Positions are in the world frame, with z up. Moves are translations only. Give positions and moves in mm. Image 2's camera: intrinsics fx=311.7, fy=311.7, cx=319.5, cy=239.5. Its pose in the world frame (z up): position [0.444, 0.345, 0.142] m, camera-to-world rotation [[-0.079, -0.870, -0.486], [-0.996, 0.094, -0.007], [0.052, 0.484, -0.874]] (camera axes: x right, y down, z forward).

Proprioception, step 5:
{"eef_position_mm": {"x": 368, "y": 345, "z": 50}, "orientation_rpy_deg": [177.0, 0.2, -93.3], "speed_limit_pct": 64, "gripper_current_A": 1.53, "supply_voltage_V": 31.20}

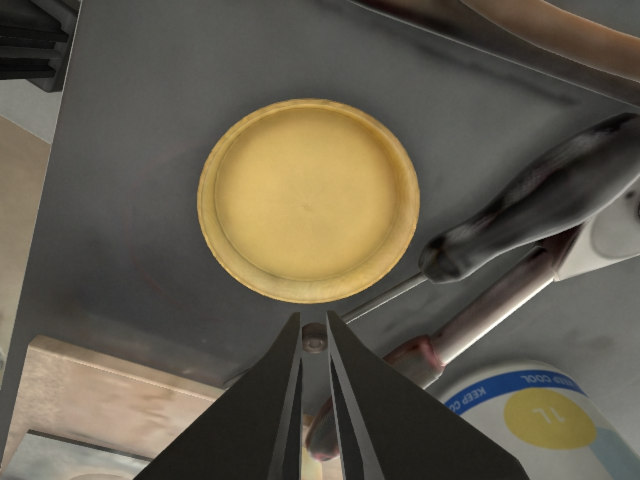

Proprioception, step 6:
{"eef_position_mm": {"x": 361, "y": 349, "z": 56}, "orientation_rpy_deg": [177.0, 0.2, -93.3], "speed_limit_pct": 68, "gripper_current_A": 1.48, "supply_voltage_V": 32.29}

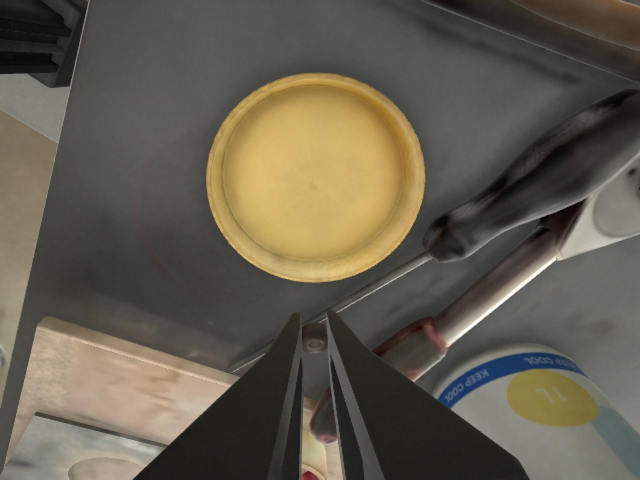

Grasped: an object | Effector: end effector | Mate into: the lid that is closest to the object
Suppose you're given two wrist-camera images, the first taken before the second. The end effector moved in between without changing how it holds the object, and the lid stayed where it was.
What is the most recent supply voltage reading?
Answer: 32.29 V
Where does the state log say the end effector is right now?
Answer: {"x": 361, "y": 349, "z": 56}
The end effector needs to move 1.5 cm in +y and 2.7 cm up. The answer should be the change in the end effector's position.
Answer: {"x": 0, "y": 15, "z": 27}
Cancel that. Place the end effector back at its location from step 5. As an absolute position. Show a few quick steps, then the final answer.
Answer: Now at {"x": 361, "y": 349, "z": 56}
Move by {"x": 7, "y": -4, "z": -6}
x: 361 + 7 = 368
y: 349 - 4 = 345
z: 56 - 6 = 50
Final answer: {"x": 368, "y": 345, "z": 50}
